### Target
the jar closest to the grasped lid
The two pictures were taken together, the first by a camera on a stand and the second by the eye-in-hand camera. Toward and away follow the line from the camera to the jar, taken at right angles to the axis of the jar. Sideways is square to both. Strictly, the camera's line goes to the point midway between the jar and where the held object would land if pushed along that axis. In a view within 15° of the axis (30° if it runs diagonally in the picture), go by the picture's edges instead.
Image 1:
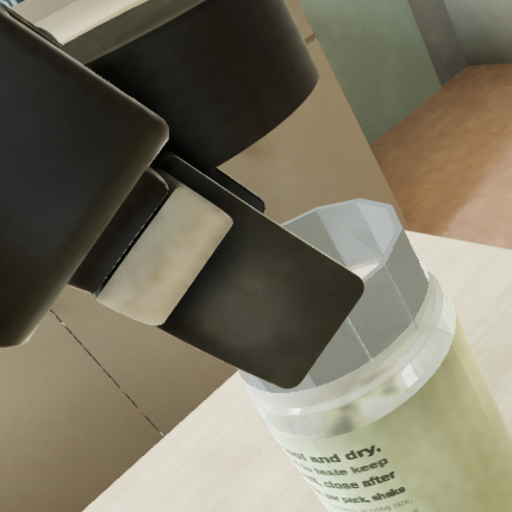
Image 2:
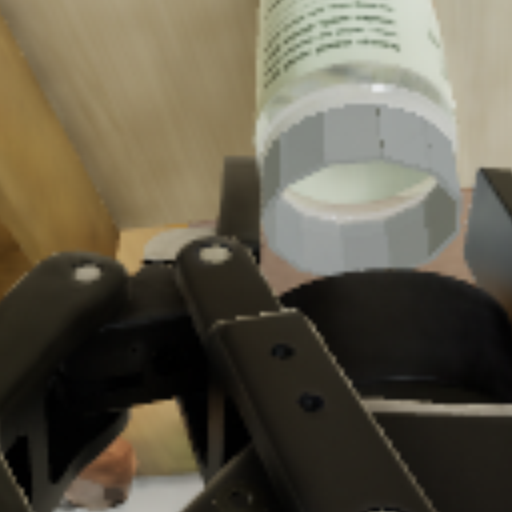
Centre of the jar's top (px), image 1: (300, 261)
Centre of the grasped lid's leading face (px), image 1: (191, 136)
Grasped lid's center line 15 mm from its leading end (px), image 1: (141, 55)
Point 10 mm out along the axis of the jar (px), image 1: (276, 220)
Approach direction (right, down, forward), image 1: [0.36, 0.77, 0.53]
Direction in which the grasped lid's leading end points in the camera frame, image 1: [0.36, 0.77, 0.52]
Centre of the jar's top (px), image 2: (362, 224)
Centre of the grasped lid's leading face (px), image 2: (374, 344)
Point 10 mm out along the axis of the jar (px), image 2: (366, 263)
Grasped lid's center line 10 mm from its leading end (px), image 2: (380, 395)
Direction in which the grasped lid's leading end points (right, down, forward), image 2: [0.00, -0.73, 0.68]
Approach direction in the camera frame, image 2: [0.01, -0.73, 0.68]
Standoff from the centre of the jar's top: 0.031 m
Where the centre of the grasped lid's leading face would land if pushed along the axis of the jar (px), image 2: (362, 208)
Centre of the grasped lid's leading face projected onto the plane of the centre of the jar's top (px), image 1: (279, 277)

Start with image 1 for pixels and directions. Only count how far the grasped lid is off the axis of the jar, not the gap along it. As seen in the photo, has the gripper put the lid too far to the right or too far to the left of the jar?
It has put it too far to the left.

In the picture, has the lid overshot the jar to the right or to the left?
It has overshot to the left.

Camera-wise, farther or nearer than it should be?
Nearer

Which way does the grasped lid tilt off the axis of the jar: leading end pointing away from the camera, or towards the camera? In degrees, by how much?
0.4 deg towards
